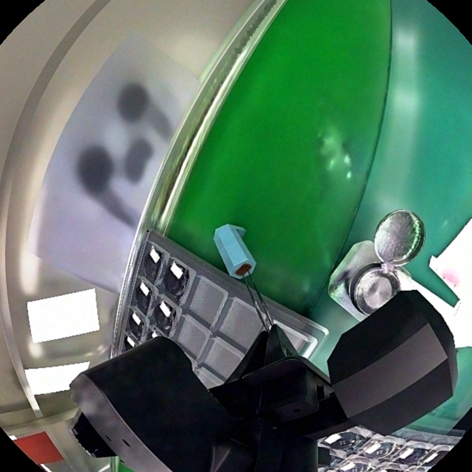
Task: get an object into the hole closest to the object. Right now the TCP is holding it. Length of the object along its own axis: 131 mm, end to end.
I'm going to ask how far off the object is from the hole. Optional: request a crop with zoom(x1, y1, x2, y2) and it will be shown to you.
zoom(190, 230, 290, 330)
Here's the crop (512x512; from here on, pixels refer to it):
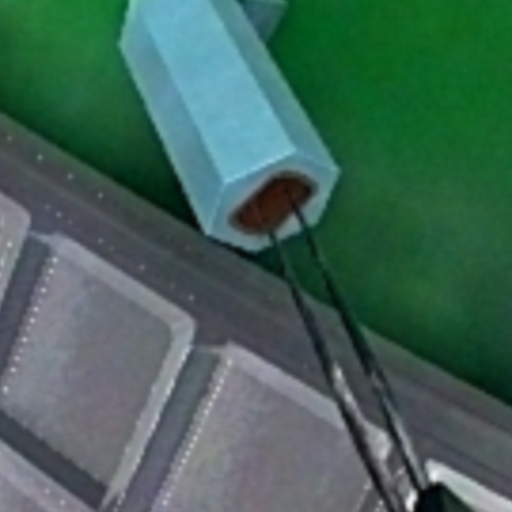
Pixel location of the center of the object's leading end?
(272, 196)
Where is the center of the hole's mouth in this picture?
(273, 204)
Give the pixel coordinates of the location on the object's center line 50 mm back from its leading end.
(381, 436)
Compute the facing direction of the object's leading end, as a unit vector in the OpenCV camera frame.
[-0.33, -0.69, 0.65]
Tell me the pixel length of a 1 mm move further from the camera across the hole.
3.1
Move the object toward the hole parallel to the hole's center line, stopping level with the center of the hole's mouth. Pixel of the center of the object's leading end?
(270, 191)
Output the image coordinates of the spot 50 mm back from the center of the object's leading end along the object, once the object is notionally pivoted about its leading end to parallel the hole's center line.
(393, 420)
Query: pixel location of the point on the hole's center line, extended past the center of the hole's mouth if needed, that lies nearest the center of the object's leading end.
(276, 209)
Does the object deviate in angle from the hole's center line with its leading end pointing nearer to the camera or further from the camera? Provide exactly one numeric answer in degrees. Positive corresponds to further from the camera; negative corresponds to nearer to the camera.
-5
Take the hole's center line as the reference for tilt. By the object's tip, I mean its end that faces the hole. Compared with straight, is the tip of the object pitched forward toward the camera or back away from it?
The tip is pitched forward toward the camera.
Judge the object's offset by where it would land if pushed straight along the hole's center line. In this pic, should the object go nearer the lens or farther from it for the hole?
Farther
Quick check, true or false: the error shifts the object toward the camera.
True
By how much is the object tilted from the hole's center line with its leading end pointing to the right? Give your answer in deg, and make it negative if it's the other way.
3
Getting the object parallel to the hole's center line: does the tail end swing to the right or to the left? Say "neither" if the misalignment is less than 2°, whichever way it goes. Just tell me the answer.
Right
